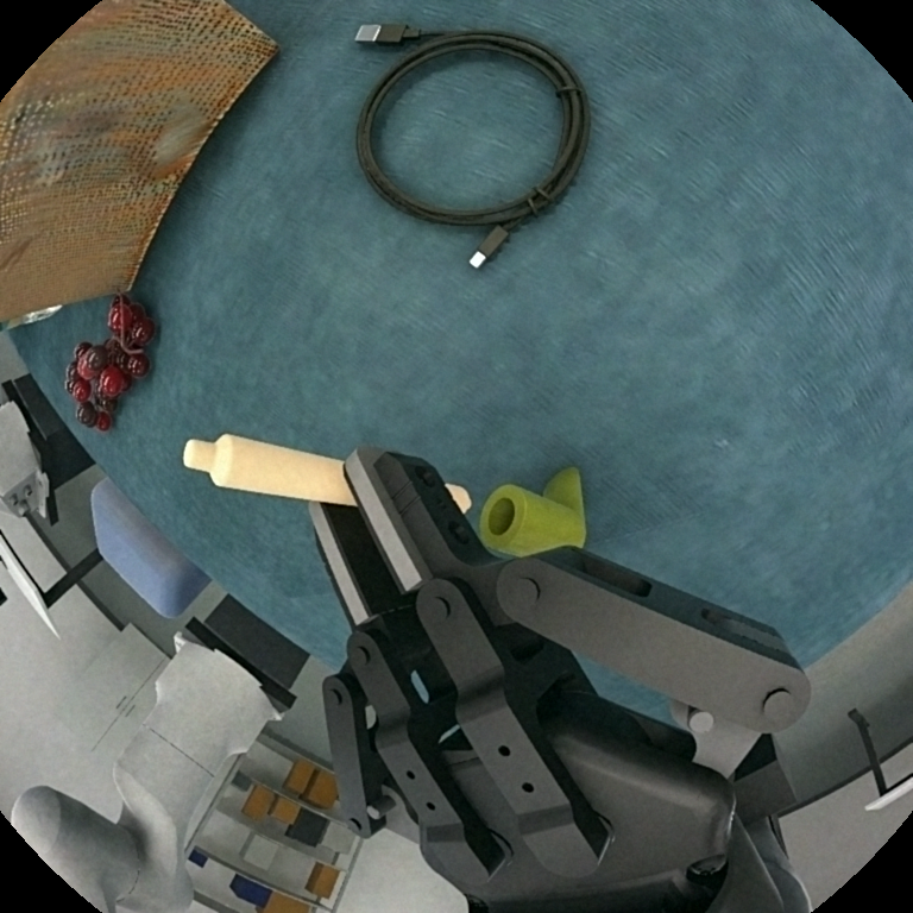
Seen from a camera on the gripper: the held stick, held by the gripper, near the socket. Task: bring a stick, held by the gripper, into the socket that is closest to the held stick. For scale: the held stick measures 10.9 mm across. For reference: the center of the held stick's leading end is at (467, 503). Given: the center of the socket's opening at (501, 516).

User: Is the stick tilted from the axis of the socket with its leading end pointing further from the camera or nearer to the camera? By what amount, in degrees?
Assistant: further, 23 degrees

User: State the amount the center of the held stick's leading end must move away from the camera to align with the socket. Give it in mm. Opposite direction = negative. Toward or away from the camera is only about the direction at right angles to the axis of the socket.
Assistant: -0.1

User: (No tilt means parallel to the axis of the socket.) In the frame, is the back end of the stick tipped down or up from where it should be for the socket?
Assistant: down

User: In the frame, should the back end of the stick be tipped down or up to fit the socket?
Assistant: up
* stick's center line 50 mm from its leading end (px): (363, 486)
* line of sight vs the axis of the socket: 51 degrees
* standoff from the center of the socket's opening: 17.0 mm
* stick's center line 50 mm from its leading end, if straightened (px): (341, 456)
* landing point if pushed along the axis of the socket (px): (501, 515)
